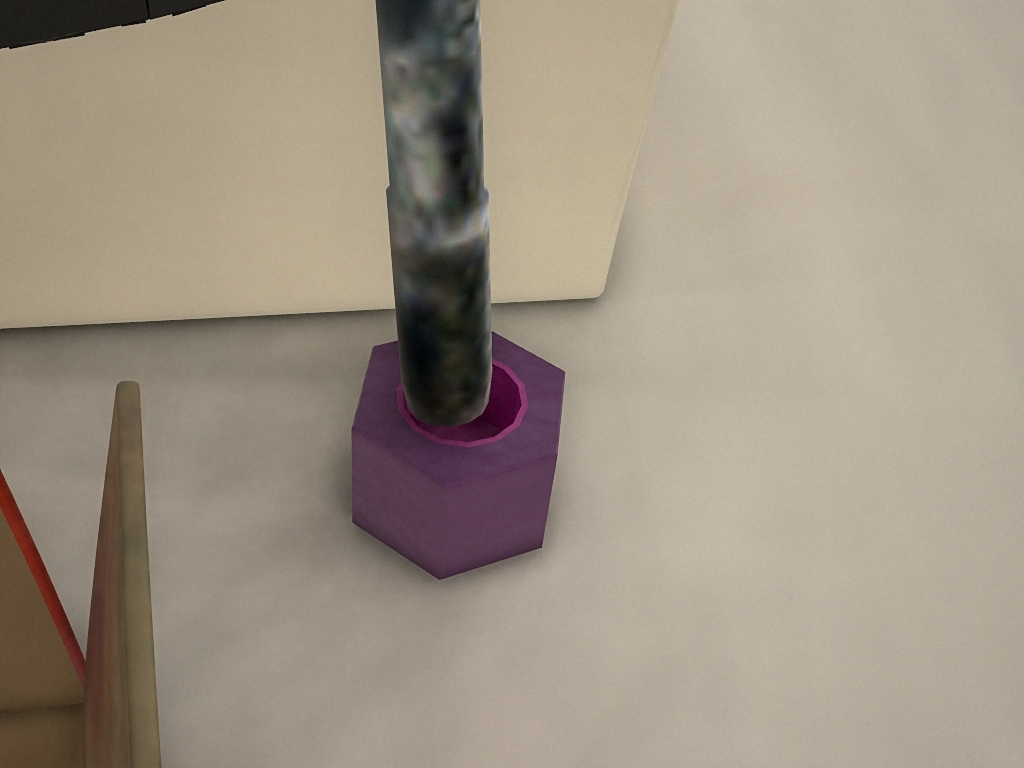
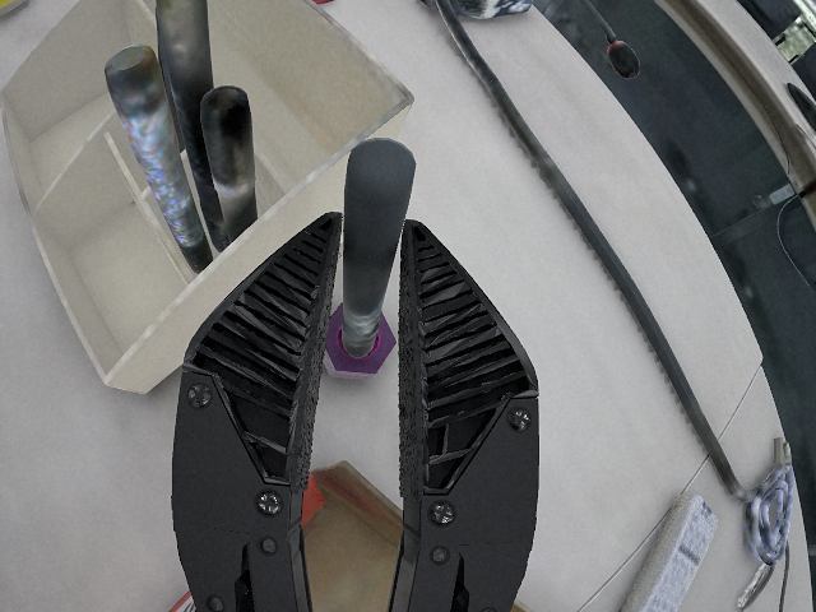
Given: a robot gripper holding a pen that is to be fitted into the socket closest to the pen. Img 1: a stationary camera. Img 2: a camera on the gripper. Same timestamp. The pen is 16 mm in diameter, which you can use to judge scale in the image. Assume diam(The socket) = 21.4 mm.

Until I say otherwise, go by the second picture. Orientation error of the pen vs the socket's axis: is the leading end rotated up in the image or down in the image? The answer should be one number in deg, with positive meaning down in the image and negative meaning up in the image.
3
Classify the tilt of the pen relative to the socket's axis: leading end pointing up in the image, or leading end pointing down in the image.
Down
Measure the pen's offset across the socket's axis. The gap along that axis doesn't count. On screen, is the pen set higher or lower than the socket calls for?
lower
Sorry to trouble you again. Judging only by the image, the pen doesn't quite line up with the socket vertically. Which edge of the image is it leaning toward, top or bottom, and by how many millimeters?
Bottom, 4.1 mm
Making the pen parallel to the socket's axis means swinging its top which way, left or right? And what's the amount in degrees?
Right, 8°
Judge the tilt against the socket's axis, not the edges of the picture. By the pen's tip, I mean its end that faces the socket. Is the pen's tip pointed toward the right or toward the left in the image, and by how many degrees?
Toward the right, 8°
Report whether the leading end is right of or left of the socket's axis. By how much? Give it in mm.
Left, 0.3 mm
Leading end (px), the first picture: (447, 404)
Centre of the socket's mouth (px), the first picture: (462, 397)
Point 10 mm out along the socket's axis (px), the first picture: (465, 357)
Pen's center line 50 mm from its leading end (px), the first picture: (435, 147)
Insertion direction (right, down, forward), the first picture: [-0.09, 0.70, 0.71]
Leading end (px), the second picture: (358, 345)
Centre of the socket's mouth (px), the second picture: (358, 337)
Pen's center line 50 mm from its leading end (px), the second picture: (361, 312)
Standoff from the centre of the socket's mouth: 1.2 mm
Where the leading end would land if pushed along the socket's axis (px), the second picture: (357, 345)
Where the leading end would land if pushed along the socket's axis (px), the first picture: (447, 409)
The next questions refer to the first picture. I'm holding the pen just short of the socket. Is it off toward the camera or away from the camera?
It's off toward the camera.
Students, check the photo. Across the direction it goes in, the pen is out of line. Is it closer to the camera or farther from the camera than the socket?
Closer
